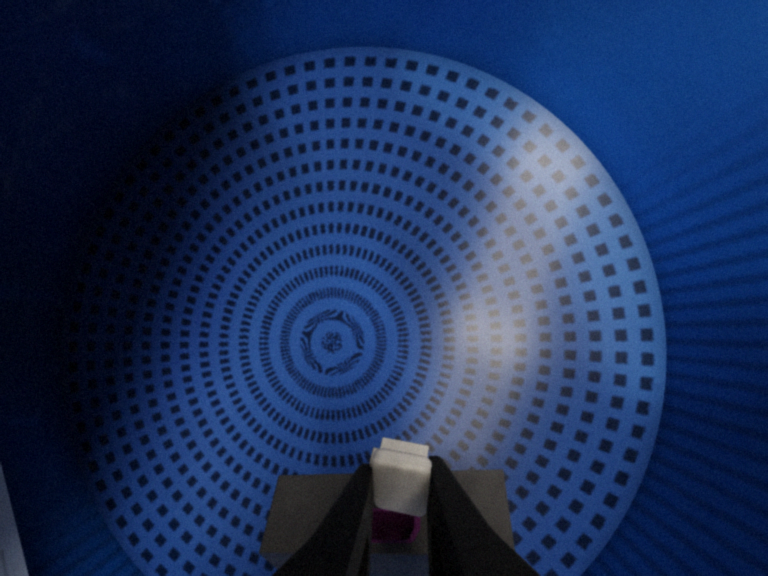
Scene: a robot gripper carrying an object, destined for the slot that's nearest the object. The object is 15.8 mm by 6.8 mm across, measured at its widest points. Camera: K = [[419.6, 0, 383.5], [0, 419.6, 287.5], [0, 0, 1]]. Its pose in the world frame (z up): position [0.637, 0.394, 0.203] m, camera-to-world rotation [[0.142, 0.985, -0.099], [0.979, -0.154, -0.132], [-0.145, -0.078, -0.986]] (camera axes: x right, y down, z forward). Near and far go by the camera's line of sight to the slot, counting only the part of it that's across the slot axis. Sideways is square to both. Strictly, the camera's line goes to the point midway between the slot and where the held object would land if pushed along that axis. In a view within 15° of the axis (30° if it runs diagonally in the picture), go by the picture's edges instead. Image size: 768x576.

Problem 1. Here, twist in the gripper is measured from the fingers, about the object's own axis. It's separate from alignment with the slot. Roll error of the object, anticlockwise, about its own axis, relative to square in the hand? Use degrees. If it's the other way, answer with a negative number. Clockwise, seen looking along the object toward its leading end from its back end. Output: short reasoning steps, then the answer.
Across its leading end, its midline runs from (377, 495) to (426, 506)
Square in the fingers, that would run from (376, 500) to (426, 501)
So it's rolled about 10° clockwise
So: -10
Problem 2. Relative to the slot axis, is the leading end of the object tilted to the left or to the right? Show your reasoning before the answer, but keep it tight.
Leading end at (401, 501)
20 mm back along its center line: (402, 461)
If it were straight, that would be at (386, 464)
The difference has a component of 16.2 px to the right
At about 4.37 px/mm, that's 16.2 / 4.37 = 3.7 mm
Its back end leans asin(3.7 / 20) = 11° that way, so its leading end points to the left
So: Left
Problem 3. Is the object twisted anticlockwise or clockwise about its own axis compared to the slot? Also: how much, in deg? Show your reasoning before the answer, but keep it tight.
Across its leading end, its midline runs from (377, 495) to (426, 506)
Matched to the slot, that would run from (376, 499) to (426, 502)
So it's rolled about 8° clockwise
So: 8° clockwise
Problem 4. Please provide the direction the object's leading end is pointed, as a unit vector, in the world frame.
[0.70, -0.19, -0.68]
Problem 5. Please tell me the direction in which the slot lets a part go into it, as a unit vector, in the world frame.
[0.70, 0.00, -0.72]
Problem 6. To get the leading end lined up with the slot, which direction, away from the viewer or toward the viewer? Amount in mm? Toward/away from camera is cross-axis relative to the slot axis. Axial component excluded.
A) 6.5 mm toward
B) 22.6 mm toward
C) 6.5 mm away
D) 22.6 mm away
C
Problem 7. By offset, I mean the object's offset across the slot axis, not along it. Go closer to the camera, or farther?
Farther.
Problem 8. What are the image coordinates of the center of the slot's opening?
(386, 525)
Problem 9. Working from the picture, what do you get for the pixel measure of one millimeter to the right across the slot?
3.4
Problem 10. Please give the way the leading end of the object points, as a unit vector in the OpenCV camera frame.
[0.01, 0.78, 0.63]
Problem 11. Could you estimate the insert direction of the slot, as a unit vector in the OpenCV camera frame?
[0.20, 0.74, 0.64]
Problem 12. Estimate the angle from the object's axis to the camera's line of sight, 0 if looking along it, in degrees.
24
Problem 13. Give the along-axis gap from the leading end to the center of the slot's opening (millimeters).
23.3
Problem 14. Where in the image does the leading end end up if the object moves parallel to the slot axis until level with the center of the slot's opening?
(415, 533)
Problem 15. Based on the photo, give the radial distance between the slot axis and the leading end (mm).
9.2
